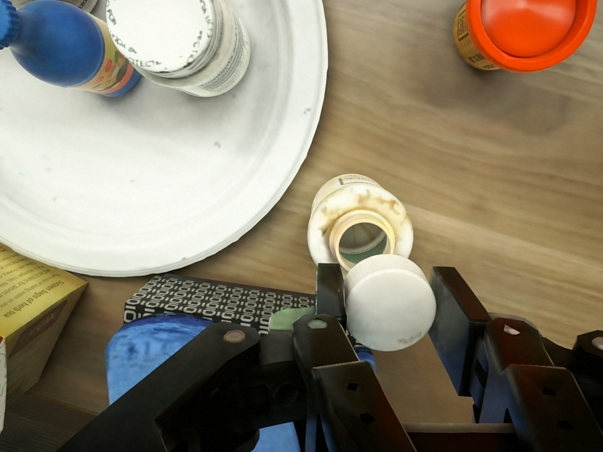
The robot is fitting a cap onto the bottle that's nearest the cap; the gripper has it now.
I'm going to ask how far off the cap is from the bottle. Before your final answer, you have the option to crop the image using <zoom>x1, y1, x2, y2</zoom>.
<zoom>280, 160, 490, 370</zoom>
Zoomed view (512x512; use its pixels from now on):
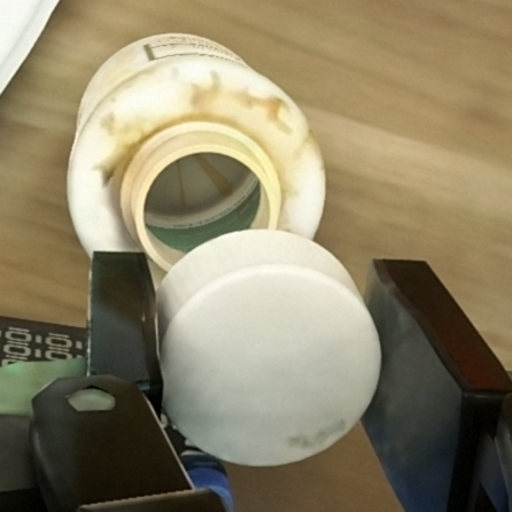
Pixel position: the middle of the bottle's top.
[206, 214]
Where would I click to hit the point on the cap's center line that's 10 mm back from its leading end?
[267, 366]
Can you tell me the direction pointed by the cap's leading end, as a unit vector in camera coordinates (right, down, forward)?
[-0.02, -0.32, 0.95]
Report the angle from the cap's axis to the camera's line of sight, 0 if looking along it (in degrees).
28°
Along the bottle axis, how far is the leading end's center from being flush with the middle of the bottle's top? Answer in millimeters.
Unclear when looking along the axis: probably 24 to 45 mm. A look from the side would help.
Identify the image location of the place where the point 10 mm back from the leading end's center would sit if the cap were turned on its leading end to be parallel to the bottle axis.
[263, 354]
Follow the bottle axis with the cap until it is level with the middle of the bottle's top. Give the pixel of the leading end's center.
[228, 264]
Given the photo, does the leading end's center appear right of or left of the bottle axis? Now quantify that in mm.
right, 3 mm
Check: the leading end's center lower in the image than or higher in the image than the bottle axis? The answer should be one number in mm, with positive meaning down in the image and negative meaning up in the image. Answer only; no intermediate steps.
8
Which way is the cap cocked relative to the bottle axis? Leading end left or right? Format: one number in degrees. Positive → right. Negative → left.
-3
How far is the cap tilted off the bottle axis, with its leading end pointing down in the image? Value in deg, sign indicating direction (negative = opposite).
-9
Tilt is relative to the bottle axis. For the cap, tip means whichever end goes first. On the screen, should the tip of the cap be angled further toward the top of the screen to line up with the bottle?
No
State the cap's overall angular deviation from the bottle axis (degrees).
10°
